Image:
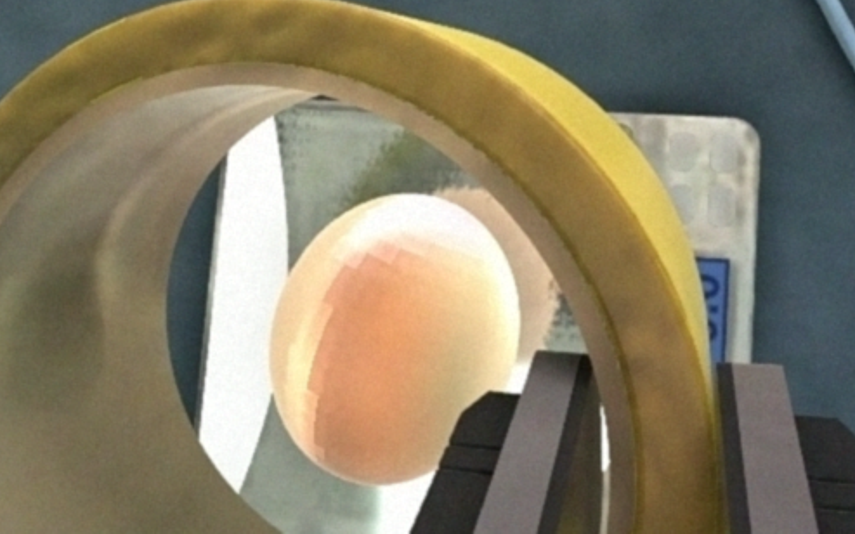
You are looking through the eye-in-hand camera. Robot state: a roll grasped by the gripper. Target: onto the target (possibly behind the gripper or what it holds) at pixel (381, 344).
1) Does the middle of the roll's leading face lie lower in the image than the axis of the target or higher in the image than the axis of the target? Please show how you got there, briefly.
Leading end at (384, 331), target at (381, 344)
Gap along the axis ≈ 16.1 mm
Pushed straight on, it lands at (395, 322)
Its miss has a component of 22.7 px up in the image
Scale that way ≈ 5.62 px/mm
Offset = 22.7 / 5.62 = 4.0 mm
Answer: Higher
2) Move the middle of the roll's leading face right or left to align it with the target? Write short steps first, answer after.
Leading end at (384, 331), target at (381, 344)
Gap along the axis ≈ 16.1 mm
Pushed straight on, it lands at (395, 322)
Its miss has a component of 13.4 px right
Scale that way ≈ 5.48 px/mm
Offset = 13.4 / 5.48 = 2.4 mm
Answer: Left
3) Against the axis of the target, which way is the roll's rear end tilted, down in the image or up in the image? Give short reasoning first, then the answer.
Leading end at (384, 331)
50 mm back along its center line: (254, 434)
If it were straight, that would be at (330, 374)
The difference has a component of 63.7 px down in the image
At about 8.92 px/mm, that's 63.7 / 8.92 = 7.1 mm
Its rear end leans asin(7.1 / 50) = 8° that way, so its leading end points up in the image
Answer: Down
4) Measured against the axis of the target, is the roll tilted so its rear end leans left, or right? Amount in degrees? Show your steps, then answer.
Leading end at (384, 331)
50 mm back along its center line: (254, 434)
If it were straight, that would be at (330, 374)
The difference has a component of 78.2 px left
At about 8.52 px/mm, that's 78.2 / 8.52 = 9.2 mm
Its rear end leans asin(9.2 / 50) = 11° that way, so its leading end points right
Answer: Left, 11°
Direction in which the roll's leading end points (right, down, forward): [0.29, -0.03, 0.96]
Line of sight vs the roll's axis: 22°
